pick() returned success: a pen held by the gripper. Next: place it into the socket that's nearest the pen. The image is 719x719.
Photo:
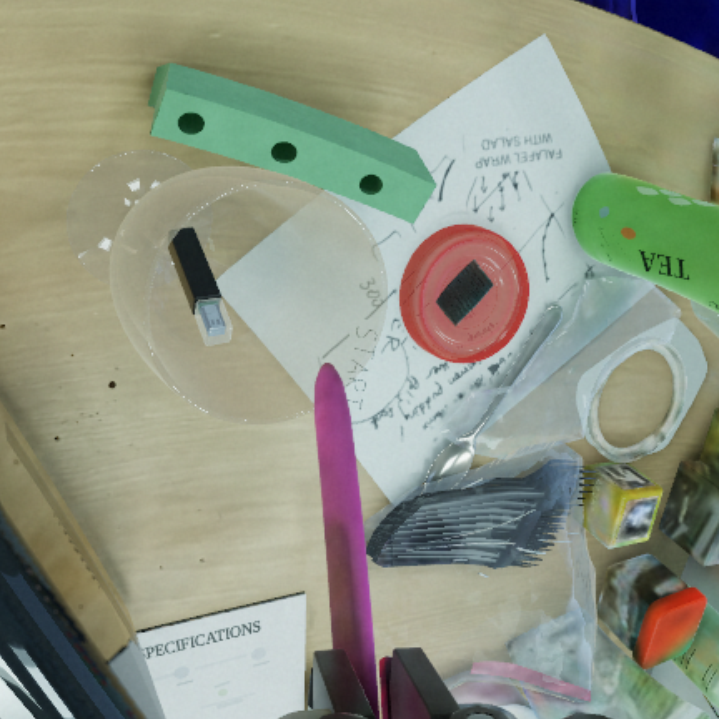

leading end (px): x=327, y=363
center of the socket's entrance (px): x=284, y=152
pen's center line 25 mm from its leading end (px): x=335, y=436
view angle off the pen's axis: 52°
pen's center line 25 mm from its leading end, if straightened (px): x=337, y=422
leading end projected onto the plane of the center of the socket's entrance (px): x=282, y=148
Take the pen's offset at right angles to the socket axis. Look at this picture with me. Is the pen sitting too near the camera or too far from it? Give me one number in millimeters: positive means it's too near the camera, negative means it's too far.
+2 mm
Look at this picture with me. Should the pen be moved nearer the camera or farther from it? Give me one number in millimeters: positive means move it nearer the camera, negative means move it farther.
-2 mm
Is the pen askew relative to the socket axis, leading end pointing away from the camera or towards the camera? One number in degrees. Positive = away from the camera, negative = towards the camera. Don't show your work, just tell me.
-13
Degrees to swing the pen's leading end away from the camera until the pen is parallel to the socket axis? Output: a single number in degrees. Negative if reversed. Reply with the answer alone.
+13
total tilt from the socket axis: 13°
